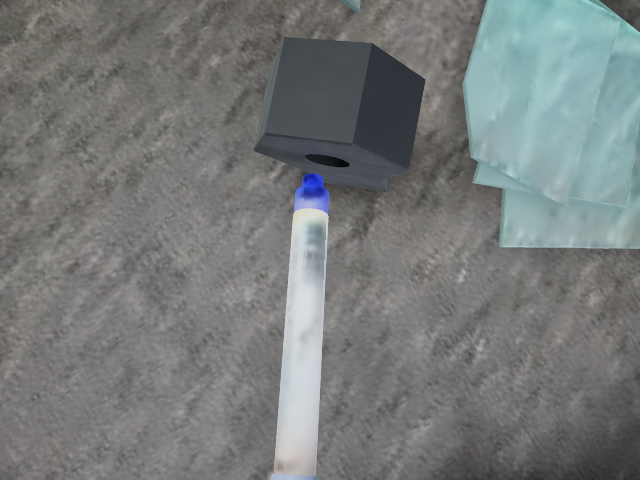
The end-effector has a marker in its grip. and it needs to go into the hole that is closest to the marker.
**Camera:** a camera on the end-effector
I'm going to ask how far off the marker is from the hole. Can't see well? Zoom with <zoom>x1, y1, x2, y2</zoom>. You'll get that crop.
<zoom>220, 110, 390, 280</zoom>
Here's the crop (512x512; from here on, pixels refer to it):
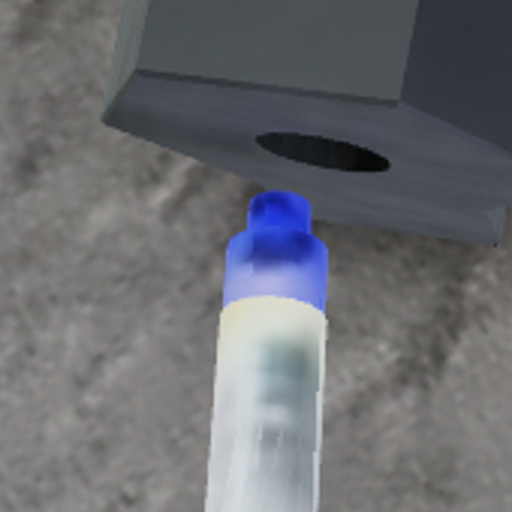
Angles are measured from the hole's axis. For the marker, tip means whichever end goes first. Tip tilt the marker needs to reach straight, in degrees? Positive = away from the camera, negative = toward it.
-19°
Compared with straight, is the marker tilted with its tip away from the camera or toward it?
It's tilted with its tip away from the camera.
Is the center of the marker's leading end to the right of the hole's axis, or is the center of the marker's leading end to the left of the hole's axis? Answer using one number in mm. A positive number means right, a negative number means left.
-3.4
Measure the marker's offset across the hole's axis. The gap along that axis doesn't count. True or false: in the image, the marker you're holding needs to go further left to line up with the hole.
False
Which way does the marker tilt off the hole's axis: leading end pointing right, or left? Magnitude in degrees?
7 degrees left
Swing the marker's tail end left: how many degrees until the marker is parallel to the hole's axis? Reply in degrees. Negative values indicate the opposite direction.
7
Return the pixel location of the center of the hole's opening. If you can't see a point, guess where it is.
(323, 153)
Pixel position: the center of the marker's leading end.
(280, 206)
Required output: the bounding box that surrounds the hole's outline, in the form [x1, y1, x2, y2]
[256, 132, 390, 172]
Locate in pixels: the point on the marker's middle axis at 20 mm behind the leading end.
(269, 380)
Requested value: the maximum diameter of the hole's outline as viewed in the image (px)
137
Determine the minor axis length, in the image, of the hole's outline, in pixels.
29
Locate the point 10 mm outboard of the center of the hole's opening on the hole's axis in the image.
(305, 243)
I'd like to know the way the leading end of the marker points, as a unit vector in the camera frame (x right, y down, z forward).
[0.05, -0.92, 0.38]
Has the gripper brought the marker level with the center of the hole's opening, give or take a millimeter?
No
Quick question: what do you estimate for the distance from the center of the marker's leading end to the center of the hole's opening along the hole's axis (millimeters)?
6.9
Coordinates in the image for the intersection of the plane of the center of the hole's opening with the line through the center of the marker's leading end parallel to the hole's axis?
(292, 143)
